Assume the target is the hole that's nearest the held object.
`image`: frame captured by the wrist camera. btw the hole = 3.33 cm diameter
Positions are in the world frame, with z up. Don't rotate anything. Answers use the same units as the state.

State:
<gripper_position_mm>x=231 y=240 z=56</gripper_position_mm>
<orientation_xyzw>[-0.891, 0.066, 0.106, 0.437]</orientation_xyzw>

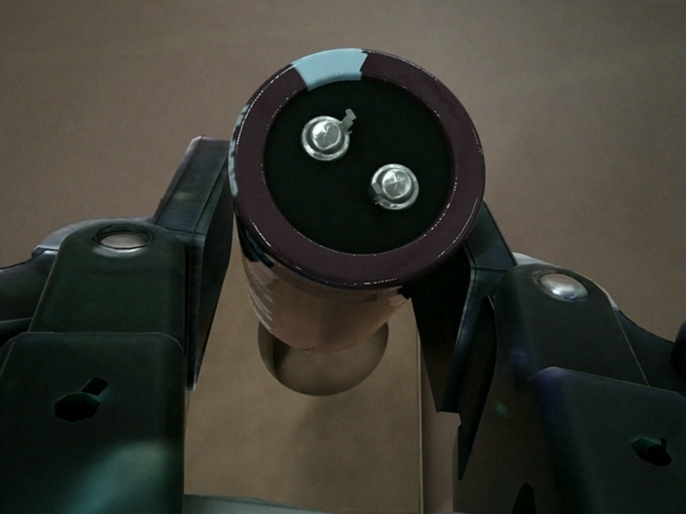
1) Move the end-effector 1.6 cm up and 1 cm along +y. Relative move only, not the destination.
x=0 y=10 z=16
